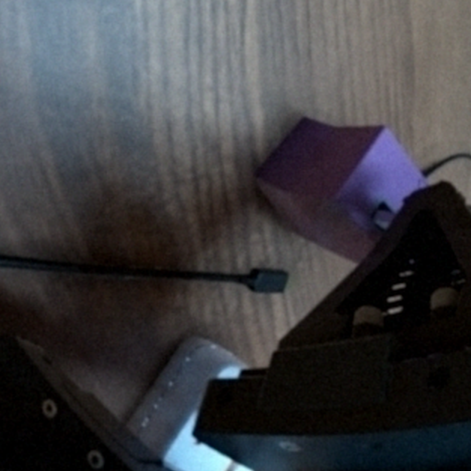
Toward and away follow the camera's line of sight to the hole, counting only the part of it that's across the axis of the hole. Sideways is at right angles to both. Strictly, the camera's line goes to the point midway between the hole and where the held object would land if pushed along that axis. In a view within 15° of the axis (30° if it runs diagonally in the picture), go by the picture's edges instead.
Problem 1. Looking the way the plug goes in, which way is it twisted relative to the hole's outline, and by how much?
Counterclockwise, 11°
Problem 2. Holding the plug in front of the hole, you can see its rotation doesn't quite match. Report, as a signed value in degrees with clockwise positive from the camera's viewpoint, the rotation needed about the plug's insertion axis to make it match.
+11 degrees
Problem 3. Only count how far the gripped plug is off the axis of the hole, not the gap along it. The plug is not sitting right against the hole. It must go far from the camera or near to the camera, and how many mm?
Far from the camera, by 3 mm.
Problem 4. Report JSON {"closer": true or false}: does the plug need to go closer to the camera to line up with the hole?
{"closer": false}
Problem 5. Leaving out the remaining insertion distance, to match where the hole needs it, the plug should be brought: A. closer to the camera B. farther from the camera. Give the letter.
B
